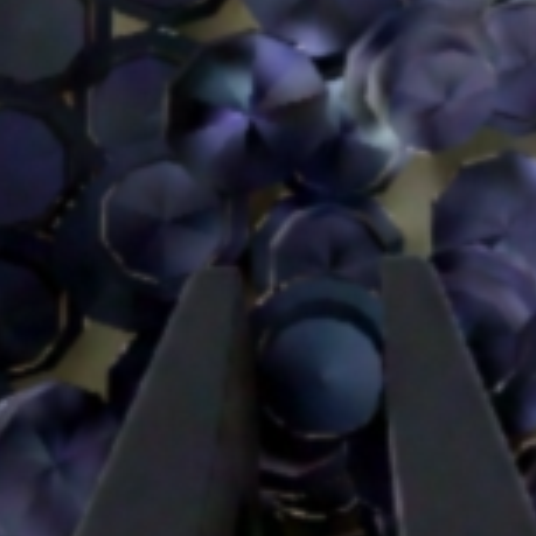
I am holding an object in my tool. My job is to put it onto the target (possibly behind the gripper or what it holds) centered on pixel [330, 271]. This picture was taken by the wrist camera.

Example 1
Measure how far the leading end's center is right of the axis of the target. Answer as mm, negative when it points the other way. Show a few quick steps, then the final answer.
Leading end at x=322, y=355, target at x=330, y=271
Gap along the axis ≈ 7.8 mm
Pushed straight on, it lands at x=319, y=328
Its miss has a component of 11.6 px left
Scale that way ≈ 12.41 px/mm
Offset = 11.6 / 12.41 = 0.9 mm
So: -0.9

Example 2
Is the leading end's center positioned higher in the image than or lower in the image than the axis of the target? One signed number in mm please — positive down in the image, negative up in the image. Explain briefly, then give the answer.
Leading end at x=322, y=355, target at x=330, y=271
Gap along the axis ≈ 7.8 mm
Pushed straight on, it lands at x=319, y=328
Its miss has a component of 56.6 px down in the image
Scale that way ≈ 12.04 px/mm
Offset = 56.6 / 12.04 = 4.7 mm
So: 4.7
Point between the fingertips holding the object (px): x=316, y=307
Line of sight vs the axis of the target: 14°
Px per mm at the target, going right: 12.4
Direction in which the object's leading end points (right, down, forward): [-0.05, -0.22, 0.97]
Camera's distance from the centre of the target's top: 14.3 cm
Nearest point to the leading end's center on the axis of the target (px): x=334, y=295
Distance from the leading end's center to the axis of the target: 4.8 mm
